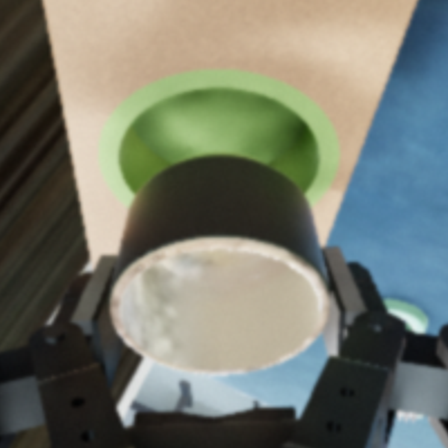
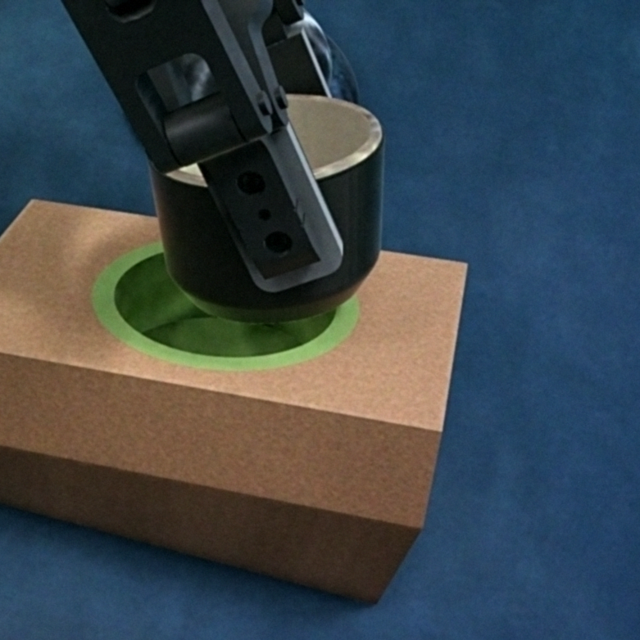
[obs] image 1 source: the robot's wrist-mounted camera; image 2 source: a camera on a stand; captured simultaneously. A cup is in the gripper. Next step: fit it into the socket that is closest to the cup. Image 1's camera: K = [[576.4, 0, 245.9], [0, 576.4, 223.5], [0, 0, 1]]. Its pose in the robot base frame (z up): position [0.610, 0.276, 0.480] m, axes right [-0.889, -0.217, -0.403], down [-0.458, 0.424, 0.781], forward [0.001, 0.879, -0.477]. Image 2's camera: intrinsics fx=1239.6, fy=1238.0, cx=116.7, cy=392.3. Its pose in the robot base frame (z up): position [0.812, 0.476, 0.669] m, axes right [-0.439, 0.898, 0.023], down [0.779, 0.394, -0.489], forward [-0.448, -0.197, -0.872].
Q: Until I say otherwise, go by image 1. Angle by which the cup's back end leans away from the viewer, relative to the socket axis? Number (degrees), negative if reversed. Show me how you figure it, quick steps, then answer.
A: If it were straight, the cup would be seen about 51° from end-on
It's seen about 43° from end-on
Its back end leans 51 - 43 = 8° toward the viewer, so its leading end points away from the viewer
So: -8
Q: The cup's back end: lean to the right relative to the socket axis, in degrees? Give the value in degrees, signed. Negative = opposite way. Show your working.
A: Leading end at (220, 210)
30 mm back along its center line: (220, 283)
If it were straight, that would be at (220, 292)
The difference has a component of 0.1 px to the left
At about 3.54 px/mm, that's 0.1 / 3.54 = 0.0 mm
Its back end leans asin(0.0 / 30) = 0° that way
So: 0
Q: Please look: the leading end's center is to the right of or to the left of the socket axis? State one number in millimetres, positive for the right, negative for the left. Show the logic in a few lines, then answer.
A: Leading end at (220, 210), socket at (219, 166)
Gap along the axis ≈ 6.9 mm
Pushed straight in, it lands at (220, 194)
Its miss has a component of 0.6 px to the right
Scale that way ≈ 3.17 px/mm
Offset = 0.6 / 3.17 = 0.2 mm
So: 0.2
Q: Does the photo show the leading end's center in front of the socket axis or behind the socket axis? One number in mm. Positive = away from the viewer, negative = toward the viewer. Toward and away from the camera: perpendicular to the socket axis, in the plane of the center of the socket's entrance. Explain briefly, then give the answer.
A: Image 1: leading end at (220, 210), socket at (219, 166)
Image 2: leading end at (273, 280), socket at (224, 297)
Let g be the gap along the axis, d the offset away from image 1's camera, and s the offset to the right in image 1
s ≈ 0.2 mm
In image 1 it looks 13.9 mm out along the axis: 0.73 g + 0.68 d = 13.9
In image 2 it looks 12.9 mm across the axis (right is positive): 0.99 d + 0.11 s = 12.9
Solving: g = 6.9 mm, d = 13.0 mm
So: 13.0
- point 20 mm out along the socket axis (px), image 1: (220, 218)
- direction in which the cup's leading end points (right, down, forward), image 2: [0.13, 0.83, 0.54]
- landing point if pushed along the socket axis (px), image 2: (271, 302)
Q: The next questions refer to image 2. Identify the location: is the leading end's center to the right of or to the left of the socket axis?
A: right
